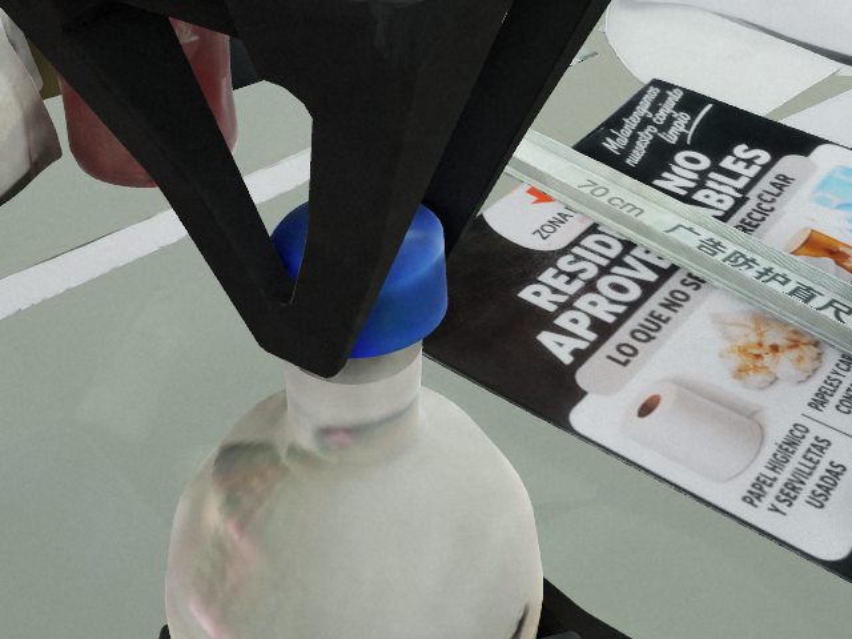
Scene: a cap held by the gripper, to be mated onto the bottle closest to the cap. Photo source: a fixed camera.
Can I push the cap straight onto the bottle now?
No. Swing the cap's top 5° to the right and 3° toward the viewer, pivoting on its lower end. Shift the cap 2 mm to the left and 1 mm away from the viewer. Then guide it straight on.
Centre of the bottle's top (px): [352, 337]
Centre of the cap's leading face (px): [363, 305]
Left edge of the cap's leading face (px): [279, 312]
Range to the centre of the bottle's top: 17.4 cm
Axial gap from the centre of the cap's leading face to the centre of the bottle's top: 8 mm
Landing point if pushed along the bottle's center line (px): [363, 341]
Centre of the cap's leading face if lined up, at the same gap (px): [352, 301]
